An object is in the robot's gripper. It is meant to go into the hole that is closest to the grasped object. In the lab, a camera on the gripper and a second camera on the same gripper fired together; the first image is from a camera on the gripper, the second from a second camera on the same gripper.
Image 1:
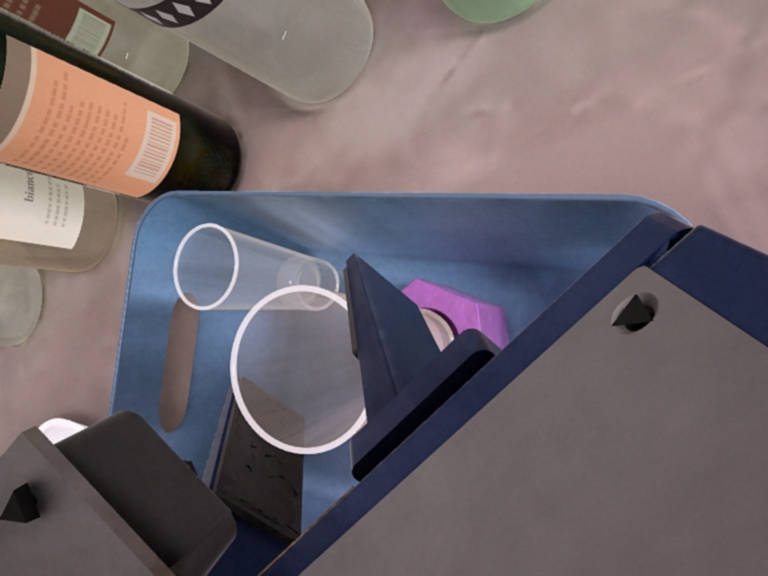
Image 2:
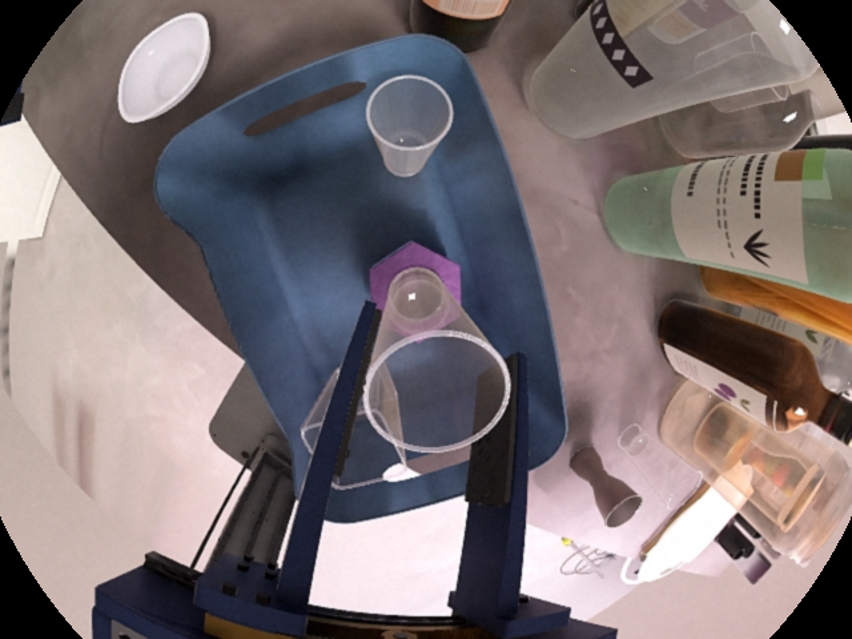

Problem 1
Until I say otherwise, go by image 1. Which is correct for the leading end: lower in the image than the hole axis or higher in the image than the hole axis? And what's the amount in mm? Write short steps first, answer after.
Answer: Leading end at (418, 346), hole at (423, 346)
Gap along the axis ≈ 4.8 mm
Pushed straight in, it lands at (423, 346)
Its miss has a component of 0.1 px up in the image
Scale that way ≈ 2.22 px/mm
Offset = 0.1 / 2.22 = 0.0 mm
Answer: 0.0 mm
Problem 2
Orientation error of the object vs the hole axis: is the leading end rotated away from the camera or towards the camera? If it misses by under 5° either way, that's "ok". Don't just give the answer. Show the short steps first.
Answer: If it were straight, the object would be seen about 25° from end-on
It's seen about 18° from end-on
Its tail end leans 25 - 18 = 7° towards the camera, so its leading end points away from the camera
Answer: Away
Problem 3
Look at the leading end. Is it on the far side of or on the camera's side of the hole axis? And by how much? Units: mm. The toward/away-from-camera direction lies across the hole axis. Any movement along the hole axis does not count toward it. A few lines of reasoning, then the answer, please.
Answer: Leading end at (418, 346), hole at (423, 346)
Gap along the axis ≈ 4.8 mm
Pushed straight in, it lands at (423, 346)
Its miss has a component of 0.4 px away from the camera
Scale that way ≈ 2.02 px/mm
Offset = 0.4 / 2.02 = 0.2 mm
Answer: 0.2 mm to the far side
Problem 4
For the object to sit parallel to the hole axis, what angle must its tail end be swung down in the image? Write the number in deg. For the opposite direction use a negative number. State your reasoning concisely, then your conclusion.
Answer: Leading end at (418, 346)
50 mm back along its center line: (375, 354)
If it were straight, that would be at (361, 347)
The difference has a component of 7.5 px down in the image
At about 2.77 px/mm, that's 7.5 / 2.77 = 2.7 mm
Its tail end leans asin(2.7 / 50) = 3° that way, so its leading end points up in the image
Answer: -3
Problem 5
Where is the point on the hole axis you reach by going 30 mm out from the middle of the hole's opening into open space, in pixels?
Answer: (393, 347)
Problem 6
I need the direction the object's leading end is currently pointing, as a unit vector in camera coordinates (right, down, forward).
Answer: [0.37, 0.04, 0.93]
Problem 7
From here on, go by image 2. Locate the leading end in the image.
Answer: (416, 294)
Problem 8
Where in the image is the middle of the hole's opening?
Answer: (416, 293)
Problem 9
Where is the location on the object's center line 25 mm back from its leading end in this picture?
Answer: (419, 309)
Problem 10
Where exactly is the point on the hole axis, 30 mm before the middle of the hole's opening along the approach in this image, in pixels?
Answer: (419, 303)
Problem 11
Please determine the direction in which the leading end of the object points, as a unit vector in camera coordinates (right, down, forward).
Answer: [-0.09, -0.37, 0.92]
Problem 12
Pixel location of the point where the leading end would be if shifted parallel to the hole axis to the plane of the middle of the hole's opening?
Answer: (416, 293)
